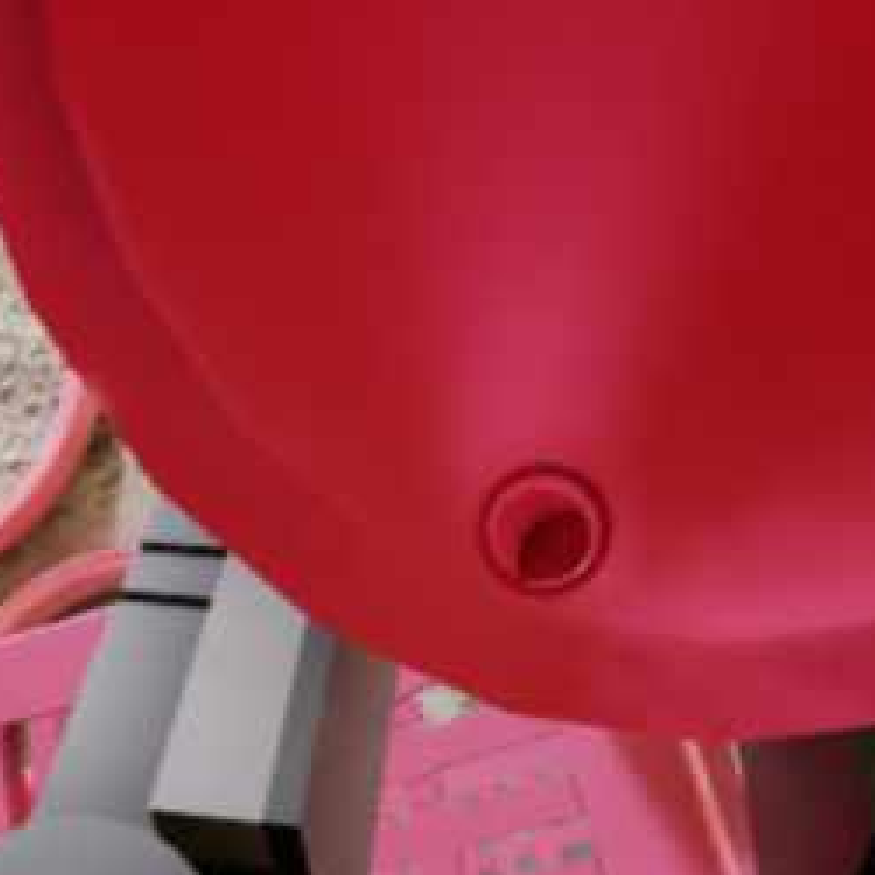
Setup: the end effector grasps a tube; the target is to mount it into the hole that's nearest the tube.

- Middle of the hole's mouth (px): [544, 527]
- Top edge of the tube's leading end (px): [541, 487]
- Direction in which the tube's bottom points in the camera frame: [-0.01, 0.23, 0.97]
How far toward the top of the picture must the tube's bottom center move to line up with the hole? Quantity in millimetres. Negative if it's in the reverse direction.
4.0
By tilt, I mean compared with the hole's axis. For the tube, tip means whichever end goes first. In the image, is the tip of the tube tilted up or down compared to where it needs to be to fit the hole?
up
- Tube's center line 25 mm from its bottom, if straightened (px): [507, 493]
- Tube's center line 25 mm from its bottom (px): [544, 529]
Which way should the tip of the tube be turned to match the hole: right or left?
Right
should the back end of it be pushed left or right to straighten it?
left
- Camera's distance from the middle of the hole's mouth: 21.6 cm
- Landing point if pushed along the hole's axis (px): [549, 547]
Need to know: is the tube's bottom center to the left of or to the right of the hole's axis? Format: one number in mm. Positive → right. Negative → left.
1.1
